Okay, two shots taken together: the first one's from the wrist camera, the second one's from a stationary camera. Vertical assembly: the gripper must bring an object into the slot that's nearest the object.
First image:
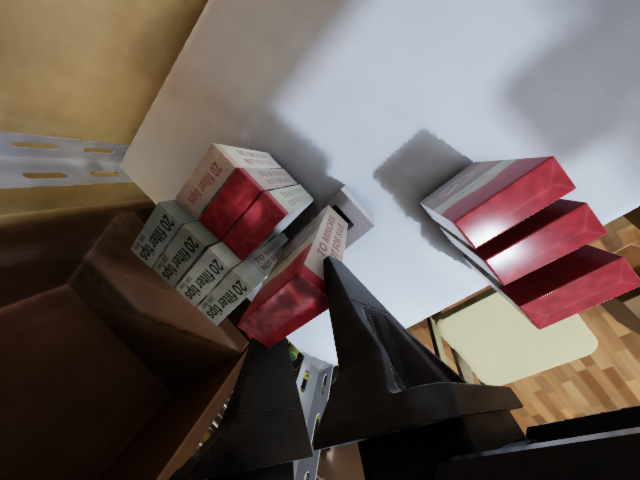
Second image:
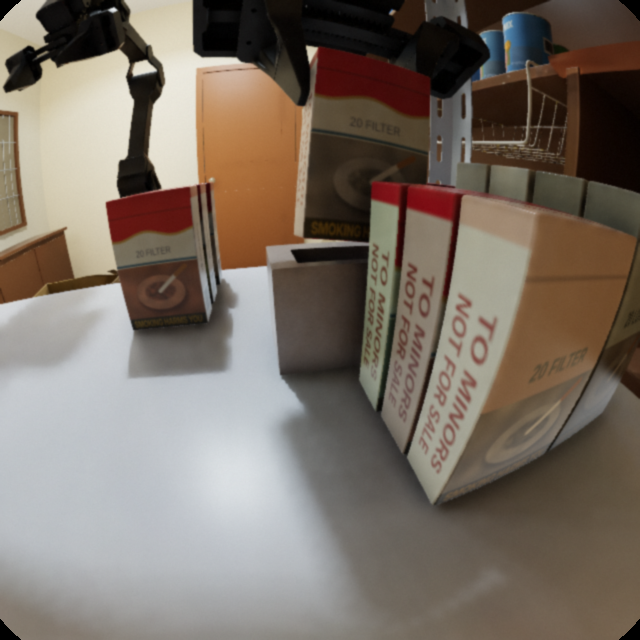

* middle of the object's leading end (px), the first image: [315, 235]
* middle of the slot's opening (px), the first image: [320, 236]
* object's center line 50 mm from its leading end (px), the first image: [300, 270]
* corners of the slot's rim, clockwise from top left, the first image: [290, 246], [335, 204], [354, 224], [308, 264]
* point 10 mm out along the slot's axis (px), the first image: [318, 239]
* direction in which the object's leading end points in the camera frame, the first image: [0.17, -0.47, 0.86]
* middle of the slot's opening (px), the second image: [352, 252]
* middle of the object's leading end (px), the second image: [357, 240]
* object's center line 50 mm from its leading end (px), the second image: [365, 136]
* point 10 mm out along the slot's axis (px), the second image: [353, 231]
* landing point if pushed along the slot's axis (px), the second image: [356, 254]
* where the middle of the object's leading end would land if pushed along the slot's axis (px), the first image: [317, 233]
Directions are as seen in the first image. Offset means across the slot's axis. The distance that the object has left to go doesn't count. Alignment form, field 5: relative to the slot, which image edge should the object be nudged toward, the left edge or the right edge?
Right edge
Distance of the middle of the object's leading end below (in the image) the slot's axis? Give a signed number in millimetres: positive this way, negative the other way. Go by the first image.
-2.3
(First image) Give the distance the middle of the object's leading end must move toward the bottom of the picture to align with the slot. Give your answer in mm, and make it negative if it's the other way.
2.3
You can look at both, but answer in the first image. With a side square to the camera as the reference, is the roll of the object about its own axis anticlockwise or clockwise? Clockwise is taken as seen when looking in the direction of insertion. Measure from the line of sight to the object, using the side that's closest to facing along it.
clockwise
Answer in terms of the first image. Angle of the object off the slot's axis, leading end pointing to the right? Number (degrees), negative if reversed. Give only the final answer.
-1
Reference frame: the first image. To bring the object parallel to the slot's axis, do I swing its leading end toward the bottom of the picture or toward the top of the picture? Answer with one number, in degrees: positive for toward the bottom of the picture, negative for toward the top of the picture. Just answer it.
10
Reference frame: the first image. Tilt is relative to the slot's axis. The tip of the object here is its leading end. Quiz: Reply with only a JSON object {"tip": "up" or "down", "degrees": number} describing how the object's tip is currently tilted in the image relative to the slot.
{"tip": "up", "degrees": 10}
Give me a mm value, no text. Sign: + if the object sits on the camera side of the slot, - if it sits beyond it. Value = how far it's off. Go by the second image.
3.5
